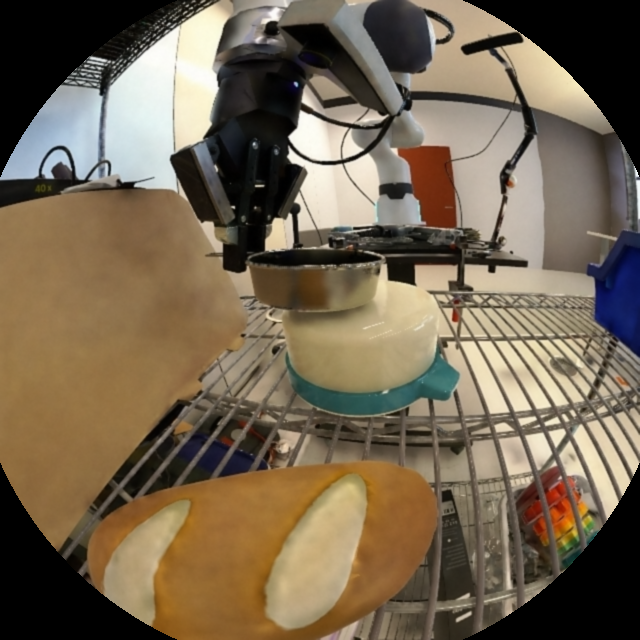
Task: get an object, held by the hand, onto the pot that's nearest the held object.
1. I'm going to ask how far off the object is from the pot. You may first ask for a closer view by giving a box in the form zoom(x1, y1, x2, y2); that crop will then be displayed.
zoom(130, 160, 520, 550)
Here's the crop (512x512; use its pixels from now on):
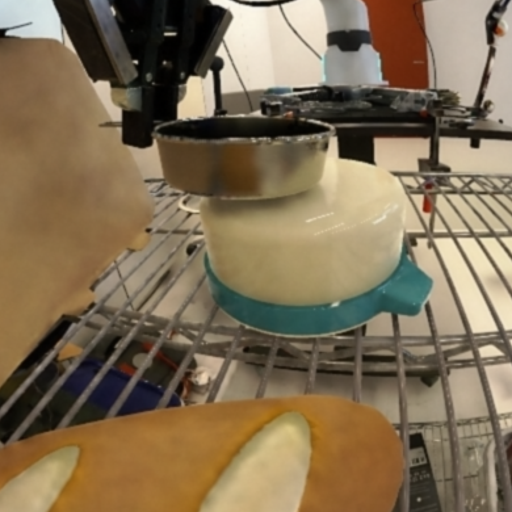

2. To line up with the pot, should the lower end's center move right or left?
right

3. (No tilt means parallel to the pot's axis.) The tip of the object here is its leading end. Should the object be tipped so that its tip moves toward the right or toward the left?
Its tip should move toward the right.

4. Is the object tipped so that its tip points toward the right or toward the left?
Its tip points toward the left.

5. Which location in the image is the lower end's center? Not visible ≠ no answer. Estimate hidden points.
(243, 173)

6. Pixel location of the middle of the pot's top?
(301, 180)

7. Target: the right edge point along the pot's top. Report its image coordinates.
(391, 172)

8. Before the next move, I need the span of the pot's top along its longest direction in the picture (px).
192 px

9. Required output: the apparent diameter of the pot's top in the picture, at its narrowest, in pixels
65 px

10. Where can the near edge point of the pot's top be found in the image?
(316, 220)

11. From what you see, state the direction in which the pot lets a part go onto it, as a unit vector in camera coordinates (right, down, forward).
[0.12, 0.92, 0.39]

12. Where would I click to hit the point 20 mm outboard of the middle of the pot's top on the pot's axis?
(298, 145)

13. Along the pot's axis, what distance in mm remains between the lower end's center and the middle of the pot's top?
7.4 mm

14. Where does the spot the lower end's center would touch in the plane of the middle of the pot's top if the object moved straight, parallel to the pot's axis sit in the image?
(244, 186)
